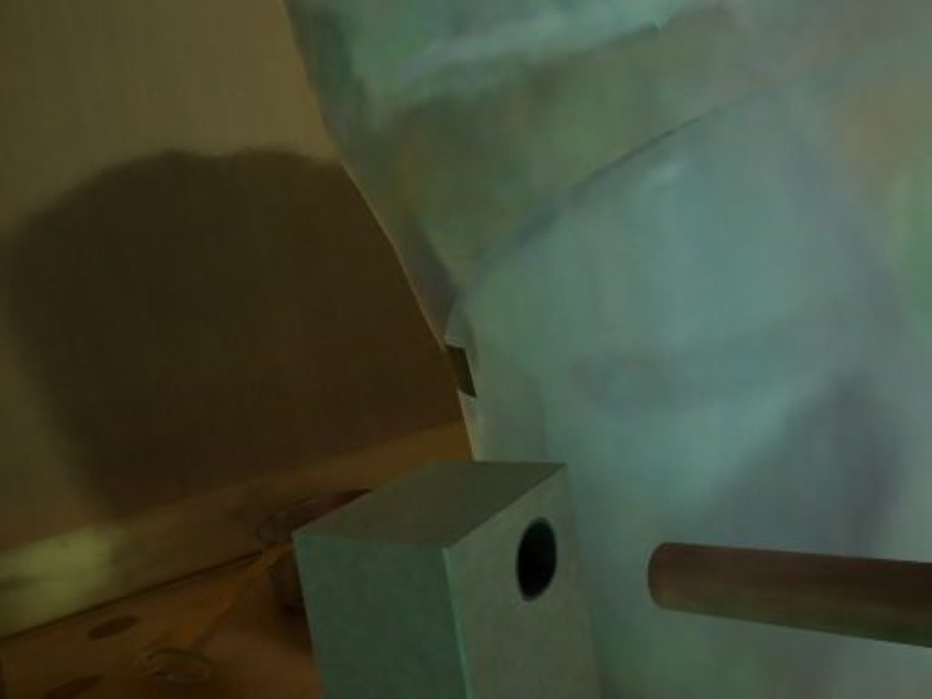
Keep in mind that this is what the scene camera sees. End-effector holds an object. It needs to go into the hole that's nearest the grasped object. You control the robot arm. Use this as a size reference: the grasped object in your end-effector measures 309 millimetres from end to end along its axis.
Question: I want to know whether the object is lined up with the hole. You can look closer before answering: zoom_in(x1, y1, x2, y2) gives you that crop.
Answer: zoom_in(432, 199, 932, 699)
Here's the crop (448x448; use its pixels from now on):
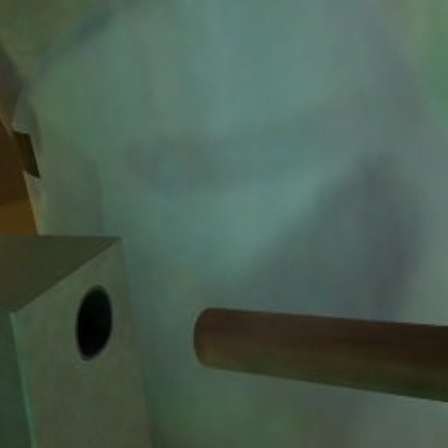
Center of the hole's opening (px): (94, 323)
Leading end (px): (198, 337)
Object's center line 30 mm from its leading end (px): (380, 354)
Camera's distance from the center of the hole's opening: 14.4 cm
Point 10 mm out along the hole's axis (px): (138, 328)
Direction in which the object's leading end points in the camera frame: [-0.83, 0.08, 0.55]
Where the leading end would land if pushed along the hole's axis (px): (85, 325)
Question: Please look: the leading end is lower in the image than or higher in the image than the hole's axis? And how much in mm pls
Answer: Lower, 0.5 mm
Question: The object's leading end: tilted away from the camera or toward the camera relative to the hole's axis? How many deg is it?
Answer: Toward, 1°
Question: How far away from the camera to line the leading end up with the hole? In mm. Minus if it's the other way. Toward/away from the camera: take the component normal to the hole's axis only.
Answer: 3.8
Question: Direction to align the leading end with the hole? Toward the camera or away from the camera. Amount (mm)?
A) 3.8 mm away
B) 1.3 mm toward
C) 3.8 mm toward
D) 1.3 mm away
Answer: A
